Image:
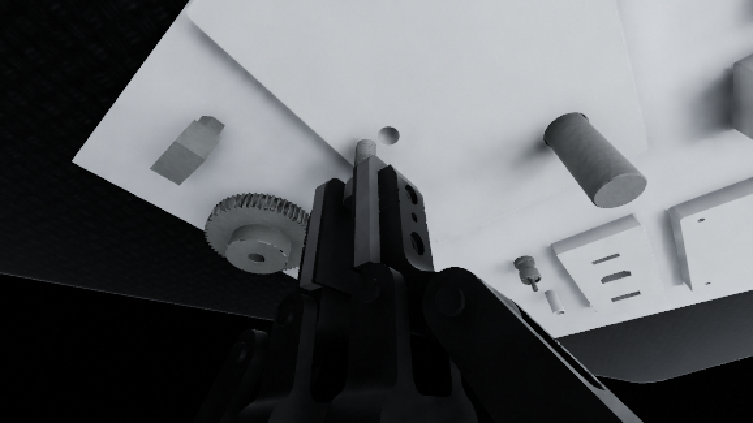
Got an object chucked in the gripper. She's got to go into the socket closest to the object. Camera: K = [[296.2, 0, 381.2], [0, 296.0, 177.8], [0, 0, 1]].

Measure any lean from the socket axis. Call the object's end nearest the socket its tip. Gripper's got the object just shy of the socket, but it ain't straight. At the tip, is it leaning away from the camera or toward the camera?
Toward
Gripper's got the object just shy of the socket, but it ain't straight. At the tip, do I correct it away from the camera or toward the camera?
Away
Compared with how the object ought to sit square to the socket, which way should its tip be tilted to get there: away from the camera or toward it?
Away from the camera
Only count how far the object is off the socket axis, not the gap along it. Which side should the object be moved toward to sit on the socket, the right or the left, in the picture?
right
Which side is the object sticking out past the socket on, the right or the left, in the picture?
left
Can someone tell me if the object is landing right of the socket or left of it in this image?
It's landing left of it.
